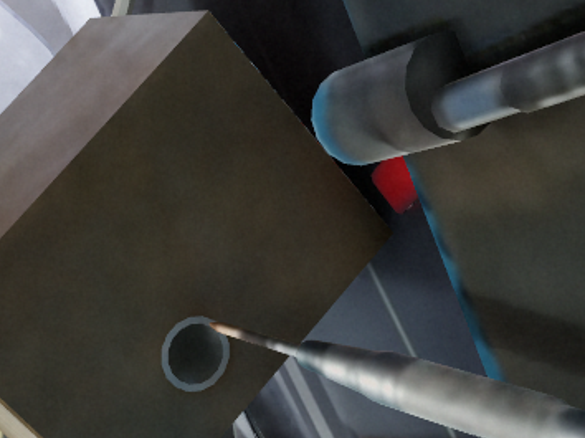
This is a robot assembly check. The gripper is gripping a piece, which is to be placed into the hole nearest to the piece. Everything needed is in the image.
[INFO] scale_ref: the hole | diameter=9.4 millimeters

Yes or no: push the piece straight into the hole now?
No. Tilt the piece's back end 5 degrees nearer to the camera, pivoting on its leading end. Shift the piece 5.1 mm toward the bottom of the picture. Then guide it straight in.
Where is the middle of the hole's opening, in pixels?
(195, 354)
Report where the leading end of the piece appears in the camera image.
(210, 324)
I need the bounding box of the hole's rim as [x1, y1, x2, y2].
[168, 323, 222, 384]
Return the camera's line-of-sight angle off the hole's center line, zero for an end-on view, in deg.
29 degrees
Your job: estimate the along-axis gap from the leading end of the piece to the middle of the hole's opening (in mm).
2.0 mm
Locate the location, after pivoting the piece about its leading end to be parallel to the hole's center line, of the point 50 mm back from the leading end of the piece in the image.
(399, 388)
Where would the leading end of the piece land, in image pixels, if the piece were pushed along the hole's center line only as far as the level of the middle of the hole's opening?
(204, 322)
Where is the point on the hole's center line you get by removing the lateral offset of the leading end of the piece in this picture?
(201, 356)
